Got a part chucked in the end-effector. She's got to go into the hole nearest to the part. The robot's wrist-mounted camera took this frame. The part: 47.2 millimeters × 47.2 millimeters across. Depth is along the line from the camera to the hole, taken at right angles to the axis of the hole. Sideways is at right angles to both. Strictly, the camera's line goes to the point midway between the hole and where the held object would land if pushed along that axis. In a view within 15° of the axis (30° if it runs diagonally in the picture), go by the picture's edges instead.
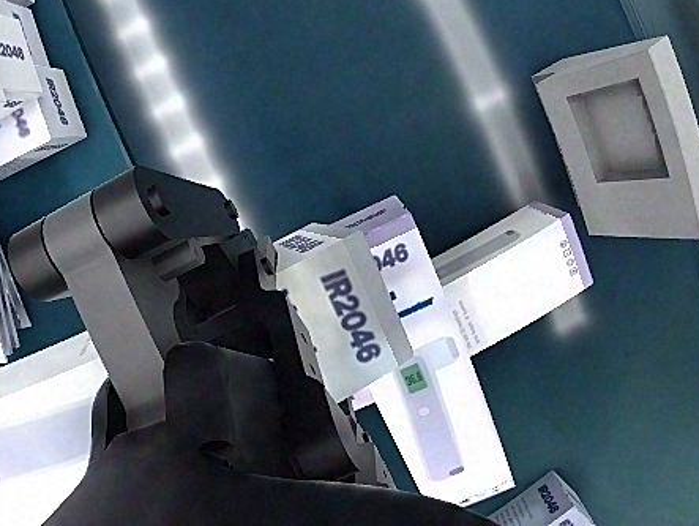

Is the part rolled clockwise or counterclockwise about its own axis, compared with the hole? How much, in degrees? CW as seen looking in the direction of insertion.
0.2° clockwise
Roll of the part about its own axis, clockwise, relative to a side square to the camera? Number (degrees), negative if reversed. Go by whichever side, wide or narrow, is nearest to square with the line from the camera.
19.4
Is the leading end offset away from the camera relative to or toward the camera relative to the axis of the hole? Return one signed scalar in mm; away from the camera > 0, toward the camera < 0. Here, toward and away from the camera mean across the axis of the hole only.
3
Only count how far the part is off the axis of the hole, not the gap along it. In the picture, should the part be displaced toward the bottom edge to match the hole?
Yes
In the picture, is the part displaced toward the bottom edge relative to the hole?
No
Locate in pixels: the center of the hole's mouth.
(616, 134)
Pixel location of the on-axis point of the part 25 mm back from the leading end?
(300, 317)
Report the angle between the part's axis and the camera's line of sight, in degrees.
73.9
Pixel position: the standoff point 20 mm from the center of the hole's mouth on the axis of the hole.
(595, 152)
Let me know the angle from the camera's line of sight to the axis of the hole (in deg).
41.4
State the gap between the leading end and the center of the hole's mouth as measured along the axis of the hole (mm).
146
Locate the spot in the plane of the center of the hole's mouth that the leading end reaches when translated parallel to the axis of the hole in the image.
(603, 123)
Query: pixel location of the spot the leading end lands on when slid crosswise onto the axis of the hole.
(375, 303)
